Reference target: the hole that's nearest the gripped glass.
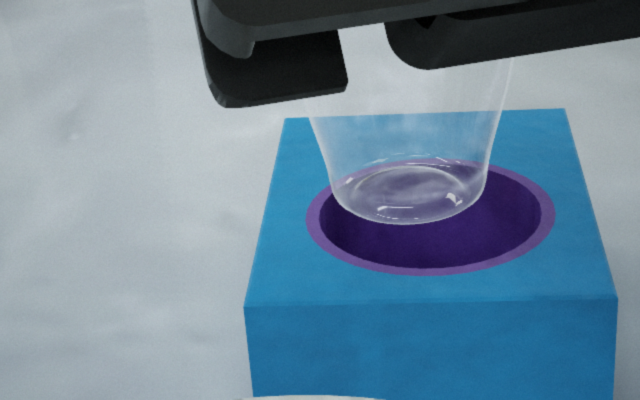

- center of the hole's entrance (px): (429, 212)
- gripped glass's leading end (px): (408, 195)
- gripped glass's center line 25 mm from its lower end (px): (404, 90)
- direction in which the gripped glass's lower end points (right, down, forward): [0.07, 0.89, 0.45]
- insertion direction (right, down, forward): [0.07, 0.89, 0.46]
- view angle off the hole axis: 62 deg
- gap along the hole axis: 3.0 mm
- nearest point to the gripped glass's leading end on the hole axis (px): (428, 199)
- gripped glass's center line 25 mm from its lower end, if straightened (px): (404, 91)
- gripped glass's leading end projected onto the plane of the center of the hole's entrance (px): (409, 207)

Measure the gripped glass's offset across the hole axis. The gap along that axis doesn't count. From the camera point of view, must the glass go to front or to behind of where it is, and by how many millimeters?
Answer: To front, 2.6 mm

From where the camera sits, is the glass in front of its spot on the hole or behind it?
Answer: behind

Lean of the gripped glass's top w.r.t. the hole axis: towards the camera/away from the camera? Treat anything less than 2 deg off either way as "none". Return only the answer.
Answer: none
